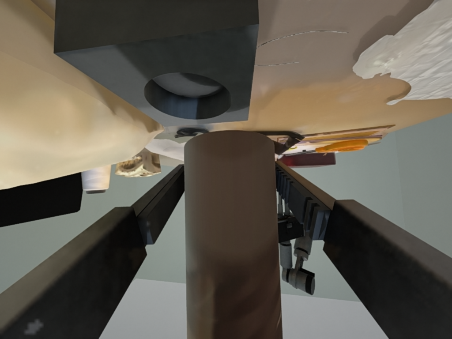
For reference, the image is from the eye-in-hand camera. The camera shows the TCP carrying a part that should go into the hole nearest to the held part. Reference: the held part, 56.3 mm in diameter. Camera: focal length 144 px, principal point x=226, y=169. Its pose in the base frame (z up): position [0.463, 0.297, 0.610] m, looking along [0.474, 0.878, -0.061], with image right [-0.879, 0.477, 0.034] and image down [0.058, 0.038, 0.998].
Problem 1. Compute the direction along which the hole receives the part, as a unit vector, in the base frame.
[0.00, 0.00, -1.00]
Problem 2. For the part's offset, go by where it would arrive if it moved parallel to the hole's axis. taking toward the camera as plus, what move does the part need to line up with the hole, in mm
-8 mm
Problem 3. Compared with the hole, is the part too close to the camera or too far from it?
Too close
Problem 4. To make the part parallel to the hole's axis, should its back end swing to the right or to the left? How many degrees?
Right, 1 degree
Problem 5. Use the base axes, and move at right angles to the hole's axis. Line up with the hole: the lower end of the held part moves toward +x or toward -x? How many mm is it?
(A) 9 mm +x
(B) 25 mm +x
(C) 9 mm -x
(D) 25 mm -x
B
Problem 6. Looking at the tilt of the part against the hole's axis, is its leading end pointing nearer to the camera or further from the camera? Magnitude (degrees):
Further, 7 degrees
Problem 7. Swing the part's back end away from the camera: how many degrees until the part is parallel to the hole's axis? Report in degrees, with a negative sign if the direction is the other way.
7
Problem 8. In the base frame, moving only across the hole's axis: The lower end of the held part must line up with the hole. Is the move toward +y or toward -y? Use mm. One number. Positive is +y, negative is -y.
-8
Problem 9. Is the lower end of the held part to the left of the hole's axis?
No
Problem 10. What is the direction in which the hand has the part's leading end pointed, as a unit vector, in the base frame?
[0.05, 0.11, -0.99]
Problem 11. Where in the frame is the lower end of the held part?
x=228, y=148
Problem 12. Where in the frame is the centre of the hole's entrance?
x=191, y=102
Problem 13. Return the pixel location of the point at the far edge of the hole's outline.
x=195, y=119
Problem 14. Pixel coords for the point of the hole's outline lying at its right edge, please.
x=231, y=103
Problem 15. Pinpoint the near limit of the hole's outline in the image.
x=183, y=72
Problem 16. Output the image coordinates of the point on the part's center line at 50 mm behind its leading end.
x=231, y=229
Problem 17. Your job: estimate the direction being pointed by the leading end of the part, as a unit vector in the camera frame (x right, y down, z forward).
[-0.03, -0.98, 0.18]
